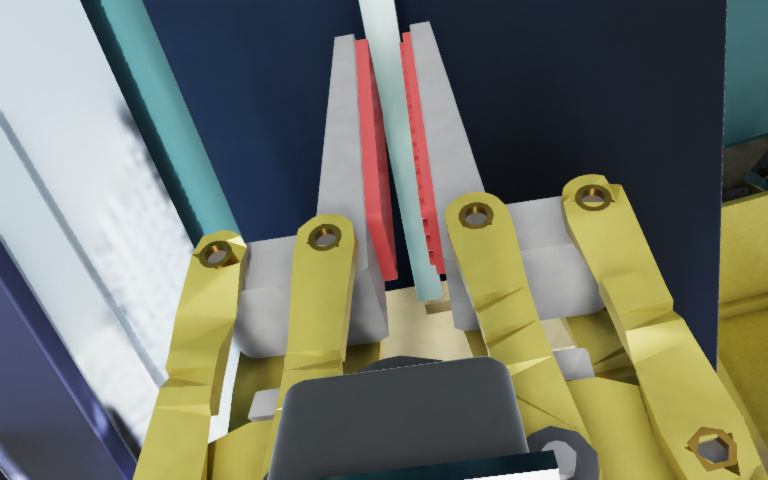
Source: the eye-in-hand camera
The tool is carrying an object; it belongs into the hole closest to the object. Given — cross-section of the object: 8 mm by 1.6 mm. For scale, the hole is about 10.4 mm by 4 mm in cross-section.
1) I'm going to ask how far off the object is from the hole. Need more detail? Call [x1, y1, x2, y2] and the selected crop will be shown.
[340, 220, 480, 360]
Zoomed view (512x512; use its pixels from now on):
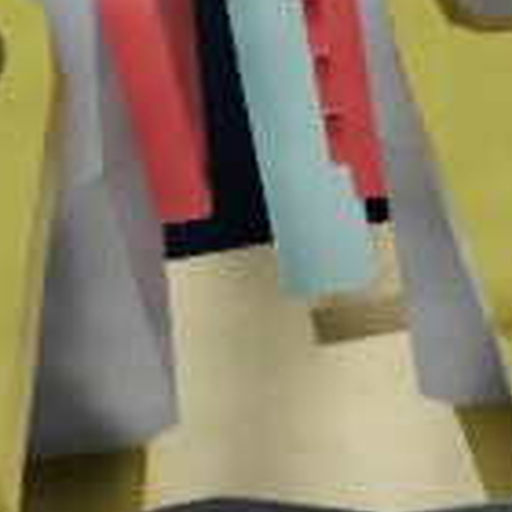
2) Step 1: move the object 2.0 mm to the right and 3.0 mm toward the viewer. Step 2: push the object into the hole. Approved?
Not yet. That move goes the wrong way. Tilt the object's back end 6 degrees to the left and 11 degrees toward the viewer, pivoting on its leading end. Shift the object 2.0 mm to the right and 3.0 mm away from the viewer. Then slide it straight in.
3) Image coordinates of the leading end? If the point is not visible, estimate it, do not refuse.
(331, 287)
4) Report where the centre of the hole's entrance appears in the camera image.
(365, 319)
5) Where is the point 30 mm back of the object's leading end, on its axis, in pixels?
(282, 21)
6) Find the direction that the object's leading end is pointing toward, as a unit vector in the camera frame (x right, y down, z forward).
[0.17, 0.76, 0.63]
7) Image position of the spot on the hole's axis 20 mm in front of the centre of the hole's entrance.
(326, 196)
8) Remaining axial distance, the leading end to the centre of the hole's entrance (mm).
11.0 mm
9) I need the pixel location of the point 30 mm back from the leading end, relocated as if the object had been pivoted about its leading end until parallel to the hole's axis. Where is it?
(263, 82)
